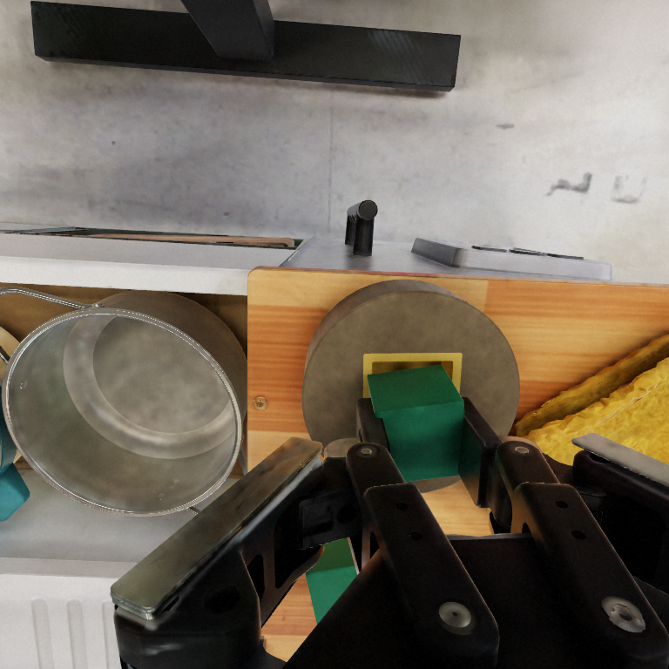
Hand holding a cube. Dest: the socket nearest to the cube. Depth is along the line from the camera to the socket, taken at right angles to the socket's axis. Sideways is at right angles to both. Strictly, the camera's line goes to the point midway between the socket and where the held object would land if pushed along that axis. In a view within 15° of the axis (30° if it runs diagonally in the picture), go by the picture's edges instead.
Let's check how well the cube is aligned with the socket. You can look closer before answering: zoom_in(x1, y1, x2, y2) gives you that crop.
zoom_in(330, 310, 500, 480)
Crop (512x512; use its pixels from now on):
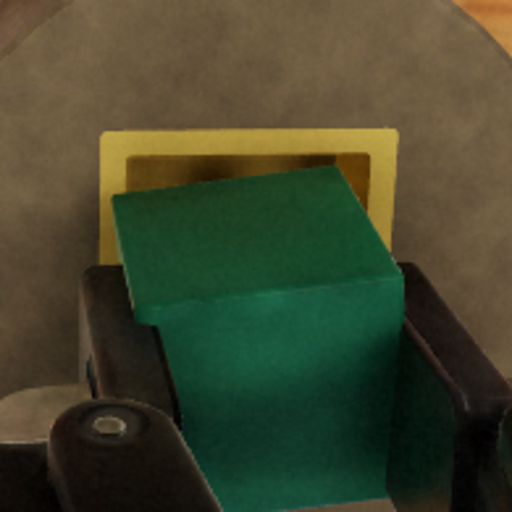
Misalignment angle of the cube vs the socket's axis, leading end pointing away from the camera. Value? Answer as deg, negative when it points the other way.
-5
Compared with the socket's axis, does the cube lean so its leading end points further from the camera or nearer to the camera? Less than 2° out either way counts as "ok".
nearer
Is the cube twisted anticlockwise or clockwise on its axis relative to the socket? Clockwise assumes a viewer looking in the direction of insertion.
anticlockwise
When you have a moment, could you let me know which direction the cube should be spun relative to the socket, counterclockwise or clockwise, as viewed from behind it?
Clockwise
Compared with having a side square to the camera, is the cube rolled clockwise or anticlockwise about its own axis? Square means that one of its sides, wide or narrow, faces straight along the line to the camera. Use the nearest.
clockwise
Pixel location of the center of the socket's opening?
(244, 268)
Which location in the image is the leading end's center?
(232, 278)
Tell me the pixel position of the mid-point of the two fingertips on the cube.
(247, 325)
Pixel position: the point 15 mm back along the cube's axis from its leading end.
(254, 338)
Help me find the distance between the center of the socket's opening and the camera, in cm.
18.7 cm
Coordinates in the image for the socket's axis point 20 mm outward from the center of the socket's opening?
(274, 335)
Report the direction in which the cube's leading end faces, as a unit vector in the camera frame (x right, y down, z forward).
[-0.02, -0.35, 0.94]
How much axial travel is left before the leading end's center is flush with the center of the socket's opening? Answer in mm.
1.7 mm
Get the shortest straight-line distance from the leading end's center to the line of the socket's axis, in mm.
1.9
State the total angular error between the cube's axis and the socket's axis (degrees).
6
